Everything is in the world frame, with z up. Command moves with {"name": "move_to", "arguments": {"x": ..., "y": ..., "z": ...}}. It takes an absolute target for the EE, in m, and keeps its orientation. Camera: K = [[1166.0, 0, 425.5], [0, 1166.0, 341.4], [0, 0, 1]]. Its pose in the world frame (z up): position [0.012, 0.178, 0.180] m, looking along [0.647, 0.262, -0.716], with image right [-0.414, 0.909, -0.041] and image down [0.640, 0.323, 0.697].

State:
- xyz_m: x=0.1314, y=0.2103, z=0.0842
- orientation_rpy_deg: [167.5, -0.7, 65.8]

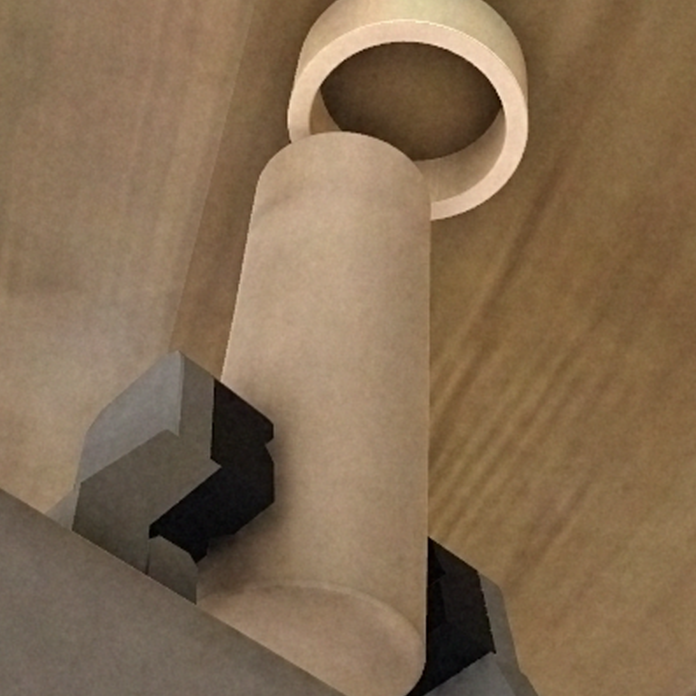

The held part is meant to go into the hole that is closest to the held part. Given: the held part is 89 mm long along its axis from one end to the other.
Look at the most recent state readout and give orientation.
[167.5, -0.7, 65.8]
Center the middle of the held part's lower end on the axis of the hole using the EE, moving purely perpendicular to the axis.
{"name": "move_to", "arguments": {"x": 0.1174, "y": 0.2156, "z": 0.0842}}
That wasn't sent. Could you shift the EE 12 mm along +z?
{"name": "move_to", "arguments": {"x": 0.1314, "y": 0.2103, "z": 0.0962}}
